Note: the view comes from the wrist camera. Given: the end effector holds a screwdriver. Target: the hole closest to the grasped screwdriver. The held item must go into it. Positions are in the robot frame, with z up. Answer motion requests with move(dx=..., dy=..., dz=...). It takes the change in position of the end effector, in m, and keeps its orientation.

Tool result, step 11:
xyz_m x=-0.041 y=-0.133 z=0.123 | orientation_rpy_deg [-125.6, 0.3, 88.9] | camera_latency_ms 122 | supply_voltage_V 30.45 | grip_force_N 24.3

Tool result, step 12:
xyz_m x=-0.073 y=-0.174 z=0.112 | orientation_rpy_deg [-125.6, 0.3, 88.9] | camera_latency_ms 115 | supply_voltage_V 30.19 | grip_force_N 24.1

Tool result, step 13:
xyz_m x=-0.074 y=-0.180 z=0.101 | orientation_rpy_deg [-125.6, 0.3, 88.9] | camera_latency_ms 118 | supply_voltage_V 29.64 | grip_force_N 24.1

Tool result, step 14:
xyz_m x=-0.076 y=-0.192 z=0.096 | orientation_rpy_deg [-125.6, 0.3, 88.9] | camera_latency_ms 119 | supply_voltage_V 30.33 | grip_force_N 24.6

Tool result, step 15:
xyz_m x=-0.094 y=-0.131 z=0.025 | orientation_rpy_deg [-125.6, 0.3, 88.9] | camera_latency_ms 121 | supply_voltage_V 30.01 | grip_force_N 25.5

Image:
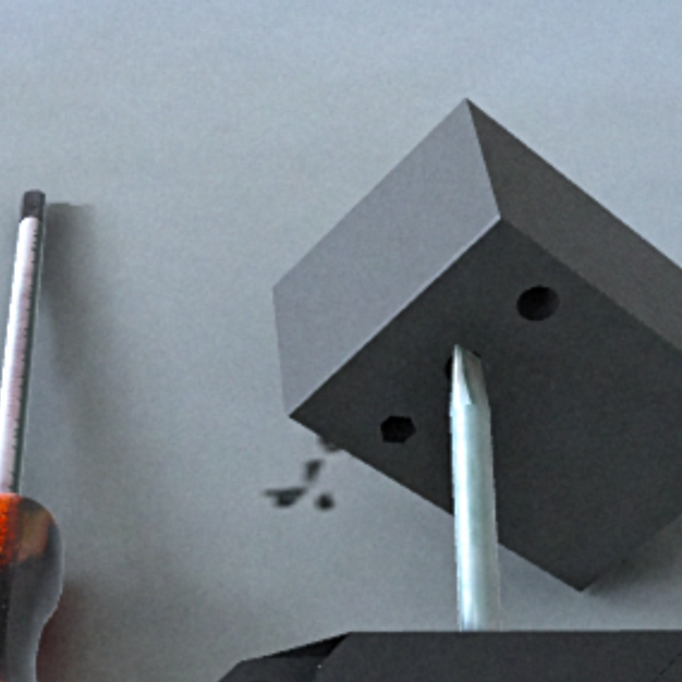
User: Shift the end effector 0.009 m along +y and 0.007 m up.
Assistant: move(dx=0.000, dy=0.009, dz=0.007)
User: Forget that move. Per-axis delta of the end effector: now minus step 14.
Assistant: x=-0.018 y=0.061 z=-0.071
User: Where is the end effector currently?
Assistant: x=-0.094 y=-0.131 z=0.025
